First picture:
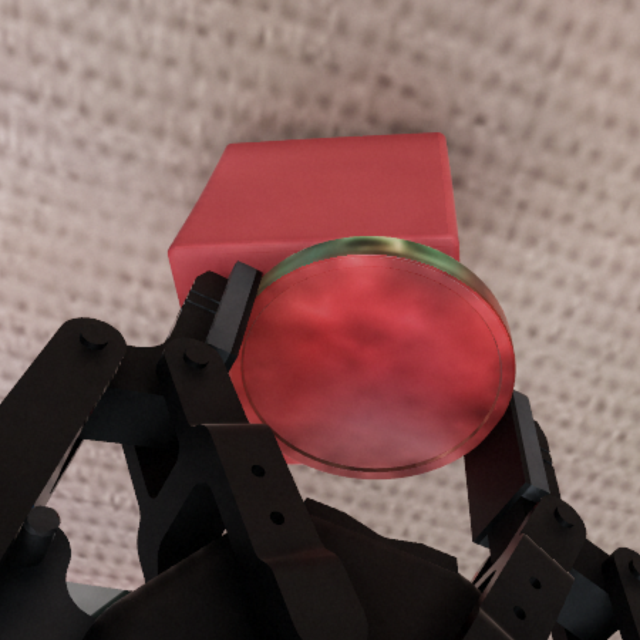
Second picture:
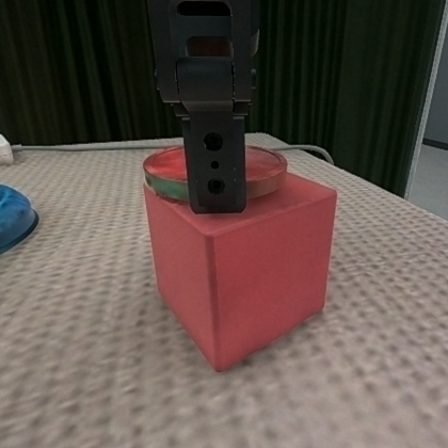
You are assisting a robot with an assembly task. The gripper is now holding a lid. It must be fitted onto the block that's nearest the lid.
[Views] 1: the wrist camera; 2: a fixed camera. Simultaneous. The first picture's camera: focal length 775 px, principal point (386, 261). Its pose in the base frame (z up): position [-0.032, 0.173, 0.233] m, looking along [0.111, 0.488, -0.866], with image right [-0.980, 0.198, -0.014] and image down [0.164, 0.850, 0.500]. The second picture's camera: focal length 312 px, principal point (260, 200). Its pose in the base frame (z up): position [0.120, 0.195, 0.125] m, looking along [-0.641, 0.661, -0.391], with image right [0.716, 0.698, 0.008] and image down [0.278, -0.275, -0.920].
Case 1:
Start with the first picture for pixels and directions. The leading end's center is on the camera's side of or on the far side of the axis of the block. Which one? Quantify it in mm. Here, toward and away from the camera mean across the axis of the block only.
Camera's side, 5.5 mm
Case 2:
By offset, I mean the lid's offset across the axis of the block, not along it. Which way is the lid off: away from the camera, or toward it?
toward
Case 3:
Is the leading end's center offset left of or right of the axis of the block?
Right
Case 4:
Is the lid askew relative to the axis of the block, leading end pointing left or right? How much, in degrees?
Right, 1 degree
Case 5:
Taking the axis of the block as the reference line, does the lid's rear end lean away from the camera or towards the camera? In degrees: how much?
Away, 1 degree
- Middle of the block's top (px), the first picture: (326, 364)
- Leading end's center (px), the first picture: (372, 356)
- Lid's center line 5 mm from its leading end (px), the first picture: (371, 369)
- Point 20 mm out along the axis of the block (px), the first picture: (320, 415)
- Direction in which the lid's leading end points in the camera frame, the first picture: [0.03, -0.51, 0.86]
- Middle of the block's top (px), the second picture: (236, 184)
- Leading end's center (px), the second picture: (217, 174)
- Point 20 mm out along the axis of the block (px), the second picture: (236, 144)
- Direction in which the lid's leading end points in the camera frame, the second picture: [-0.03, 0.92, 0.39]
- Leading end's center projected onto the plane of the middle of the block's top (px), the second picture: (217, 179)
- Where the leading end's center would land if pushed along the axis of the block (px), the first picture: (372, 351)
